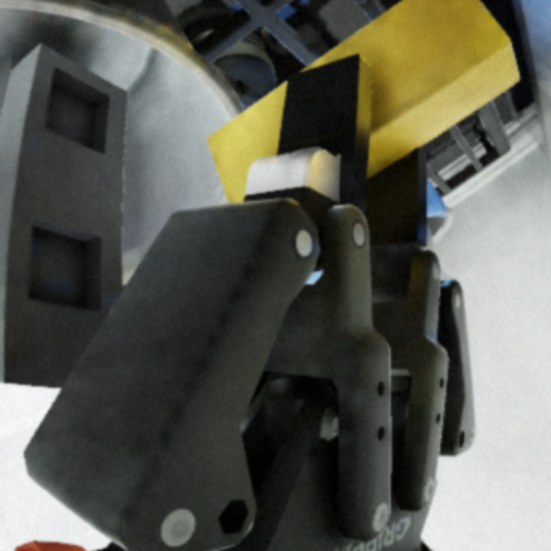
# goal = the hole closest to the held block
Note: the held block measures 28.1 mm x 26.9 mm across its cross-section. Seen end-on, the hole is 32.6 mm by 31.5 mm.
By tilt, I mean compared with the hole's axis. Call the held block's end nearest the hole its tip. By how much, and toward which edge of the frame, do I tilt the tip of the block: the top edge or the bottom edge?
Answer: 9° toward the top edge
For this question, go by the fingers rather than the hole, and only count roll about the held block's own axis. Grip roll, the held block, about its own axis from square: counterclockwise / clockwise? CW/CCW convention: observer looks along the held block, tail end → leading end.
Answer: counterclockwise
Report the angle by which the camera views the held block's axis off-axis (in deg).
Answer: 64°
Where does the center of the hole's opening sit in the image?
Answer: [66, 265]
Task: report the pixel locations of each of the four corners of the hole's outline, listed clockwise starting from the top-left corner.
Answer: [32, 215], [101, 236], [101, 312], [27, 298]
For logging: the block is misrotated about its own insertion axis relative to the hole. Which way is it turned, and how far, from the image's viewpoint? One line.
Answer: counterclockwise 8 degrees
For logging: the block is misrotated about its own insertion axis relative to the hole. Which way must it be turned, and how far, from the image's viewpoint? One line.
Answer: clockwise 8 degrees
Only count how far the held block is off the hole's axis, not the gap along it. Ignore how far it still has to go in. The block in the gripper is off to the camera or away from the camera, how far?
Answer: Away from the camera, 13.2 mm.
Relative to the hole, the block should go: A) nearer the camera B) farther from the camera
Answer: A
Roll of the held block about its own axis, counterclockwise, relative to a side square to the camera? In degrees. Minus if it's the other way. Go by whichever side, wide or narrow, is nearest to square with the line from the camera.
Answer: -26
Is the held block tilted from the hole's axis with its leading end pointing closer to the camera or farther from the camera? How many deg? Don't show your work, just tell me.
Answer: closer, 7°
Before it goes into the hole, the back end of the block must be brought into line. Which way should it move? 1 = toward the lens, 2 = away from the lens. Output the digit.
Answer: 1
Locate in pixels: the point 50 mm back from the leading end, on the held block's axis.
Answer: [389, 92]
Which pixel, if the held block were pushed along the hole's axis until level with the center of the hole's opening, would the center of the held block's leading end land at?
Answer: [88, 247]
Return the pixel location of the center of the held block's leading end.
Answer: [246, 185]
